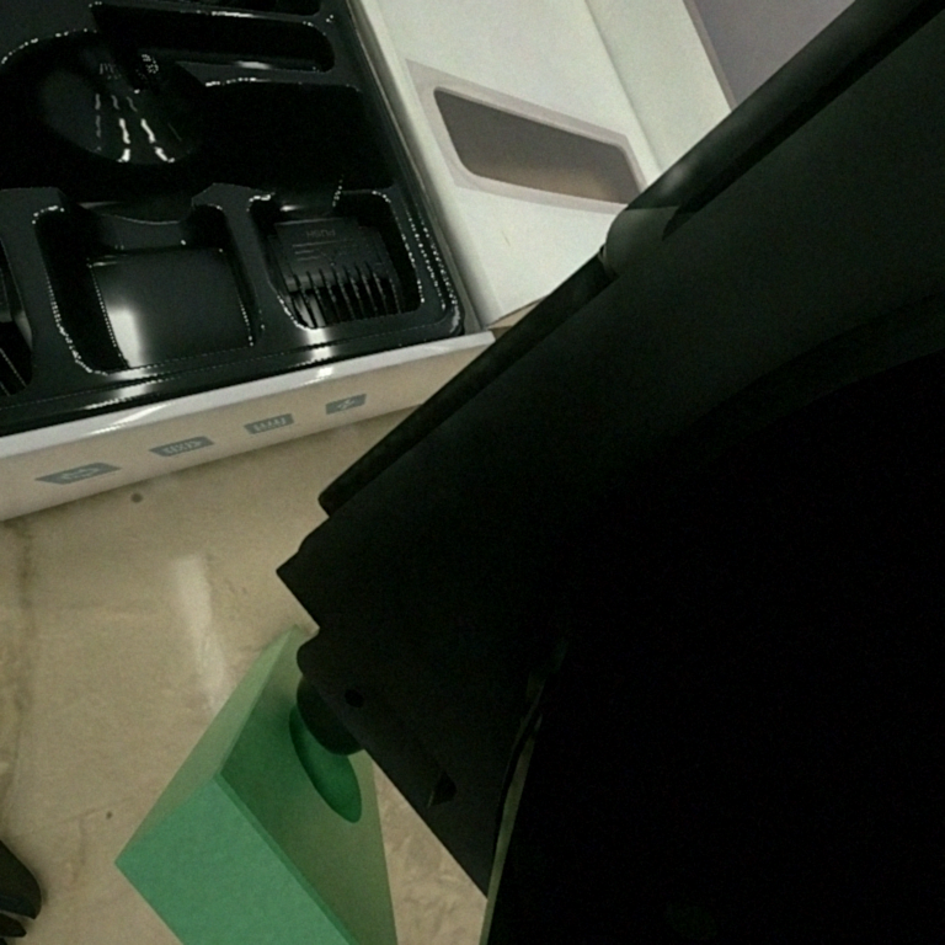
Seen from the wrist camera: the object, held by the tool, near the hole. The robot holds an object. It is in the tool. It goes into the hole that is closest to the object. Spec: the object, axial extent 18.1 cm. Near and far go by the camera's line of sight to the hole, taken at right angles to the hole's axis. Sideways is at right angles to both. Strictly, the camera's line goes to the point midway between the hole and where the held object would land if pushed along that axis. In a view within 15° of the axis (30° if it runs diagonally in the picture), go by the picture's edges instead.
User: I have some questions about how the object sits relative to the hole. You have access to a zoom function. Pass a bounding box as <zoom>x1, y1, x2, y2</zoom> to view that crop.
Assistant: <zoom>160, 560, 440, 840</zoom>
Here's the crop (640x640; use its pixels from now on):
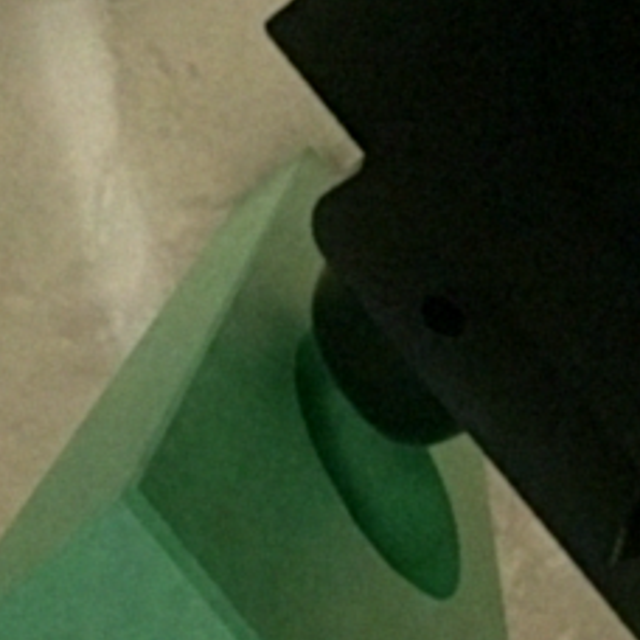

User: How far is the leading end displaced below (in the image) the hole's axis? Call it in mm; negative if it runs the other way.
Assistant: -8.8

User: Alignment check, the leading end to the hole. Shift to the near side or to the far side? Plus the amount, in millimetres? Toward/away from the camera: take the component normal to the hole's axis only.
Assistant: Near side, 0.7 mm

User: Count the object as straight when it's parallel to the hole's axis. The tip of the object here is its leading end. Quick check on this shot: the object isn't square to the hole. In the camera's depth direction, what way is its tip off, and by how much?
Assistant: Away from the camera, 5.1°
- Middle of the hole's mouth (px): (379, 451)
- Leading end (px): (355, 369)
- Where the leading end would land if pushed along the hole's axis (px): (339, 383)
